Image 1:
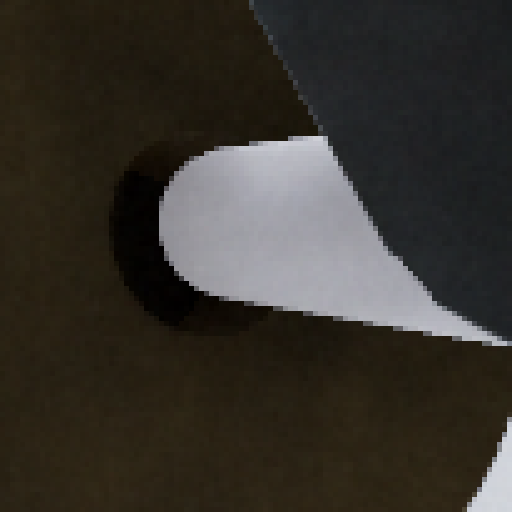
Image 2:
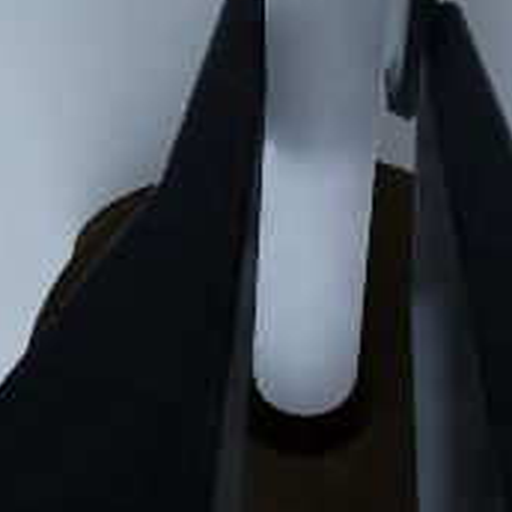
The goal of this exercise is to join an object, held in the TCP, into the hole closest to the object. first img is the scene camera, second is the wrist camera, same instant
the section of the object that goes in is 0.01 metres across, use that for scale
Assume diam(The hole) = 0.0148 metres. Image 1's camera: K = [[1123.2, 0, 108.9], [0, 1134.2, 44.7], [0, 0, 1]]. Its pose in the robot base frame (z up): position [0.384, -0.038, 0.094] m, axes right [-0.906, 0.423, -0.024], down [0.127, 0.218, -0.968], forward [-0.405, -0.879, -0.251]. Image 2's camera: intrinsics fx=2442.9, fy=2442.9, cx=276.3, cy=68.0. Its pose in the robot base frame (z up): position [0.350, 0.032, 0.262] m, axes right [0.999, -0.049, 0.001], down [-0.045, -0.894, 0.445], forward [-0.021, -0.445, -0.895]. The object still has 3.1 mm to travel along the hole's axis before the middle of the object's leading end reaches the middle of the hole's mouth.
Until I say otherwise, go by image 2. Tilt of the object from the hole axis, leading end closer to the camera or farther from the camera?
closer
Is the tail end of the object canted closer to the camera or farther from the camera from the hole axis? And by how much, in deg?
farther, 8 degrees
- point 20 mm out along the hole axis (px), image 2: [307, 286]
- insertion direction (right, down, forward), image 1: [-0.31, 0.27, 0.91]
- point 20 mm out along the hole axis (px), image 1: [349, 184]
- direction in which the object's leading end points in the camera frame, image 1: [-0.32, 0.14, 0.94]
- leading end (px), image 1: [224, 222]
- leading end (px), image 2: [304, 373]
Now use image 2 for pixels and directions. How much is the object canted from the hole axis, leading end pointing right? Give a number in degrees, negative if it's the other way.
-1
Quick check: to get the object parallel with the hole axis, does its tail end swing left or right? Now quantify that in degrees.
left, 1 degree
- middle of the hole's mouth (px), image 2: [303, 386]
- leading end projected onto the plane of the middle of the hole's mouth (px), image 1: [206, 228]
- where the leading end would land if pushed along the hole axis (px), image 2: [304, 388]
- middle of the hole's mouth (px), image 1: [208, 230]
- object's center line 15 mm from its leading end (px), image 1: [333, 224]
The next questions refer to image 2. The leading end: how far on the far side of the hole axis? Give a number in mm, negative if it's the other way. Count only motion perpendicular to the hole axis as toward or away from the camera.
-0.2
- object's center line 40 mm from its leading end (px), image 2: [322, 100]
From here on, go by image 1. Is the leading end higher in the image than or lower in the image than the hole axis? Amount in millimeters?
higher, 0.2 mm
